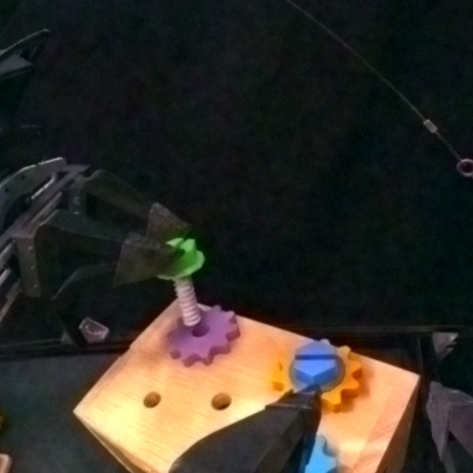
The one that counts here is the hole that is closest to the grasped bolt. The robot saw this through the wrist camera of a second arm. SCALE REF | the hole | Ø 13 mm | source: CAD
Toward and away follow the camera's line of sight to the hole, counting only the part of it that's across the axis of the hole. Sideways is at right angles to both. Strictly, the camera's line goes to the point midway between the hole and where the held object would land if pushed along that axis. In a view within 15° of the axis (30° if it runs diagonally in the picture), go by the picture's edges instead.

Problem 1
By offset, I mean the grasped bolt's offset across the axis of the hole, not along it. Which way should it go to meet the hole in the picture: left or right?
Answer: Right
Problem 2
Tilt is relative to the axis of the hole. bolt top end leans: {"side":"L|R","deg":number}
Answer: {"side":"R","deg":6}
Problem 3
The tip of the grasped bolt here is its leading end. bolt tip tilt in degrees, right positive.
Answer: -6
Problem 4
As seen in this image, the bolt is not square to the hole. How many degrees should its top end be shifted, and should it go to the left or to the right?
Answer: 6 degrees, to the left
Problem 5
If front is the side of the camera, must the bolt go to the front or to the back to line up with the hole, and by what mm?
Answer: To the front, 5 mm.
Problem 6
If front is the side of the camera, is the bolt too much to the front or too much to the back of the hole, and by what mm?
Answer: Too much to the back, 5 mm.
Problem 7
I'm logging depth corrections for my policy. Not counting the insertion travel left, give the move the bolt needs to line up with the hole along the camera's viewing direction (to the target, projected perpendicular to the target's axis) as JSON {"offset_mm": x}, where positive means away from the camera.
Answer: {"offset_mm": -5}
